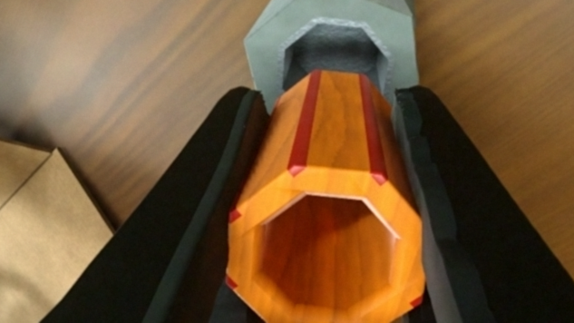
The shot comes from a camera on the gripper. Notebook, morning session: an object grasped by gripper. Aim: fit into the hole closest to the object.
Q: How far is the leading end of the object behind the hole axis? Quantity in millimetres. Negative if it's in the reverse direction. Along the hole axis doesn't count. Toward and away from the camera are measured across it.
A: 1.9

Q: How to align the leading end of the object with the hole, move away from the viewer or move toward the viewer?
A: toward

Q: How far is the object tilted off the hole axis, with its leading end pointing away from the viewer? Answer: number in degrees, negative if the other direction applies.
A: 6

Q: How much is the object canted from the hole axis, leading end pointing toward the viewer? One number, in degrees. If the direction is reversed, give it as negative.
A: -6
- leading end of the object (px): (334, 127)
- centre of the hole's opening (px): (334, 74)
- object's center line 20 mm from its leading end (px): (331, 187)
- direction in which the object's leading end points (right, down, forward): [0.02, -0.26, 0.97]
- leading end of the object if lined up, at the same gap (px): (331, 118)
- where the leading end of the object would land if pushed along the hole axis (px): (336, 82)
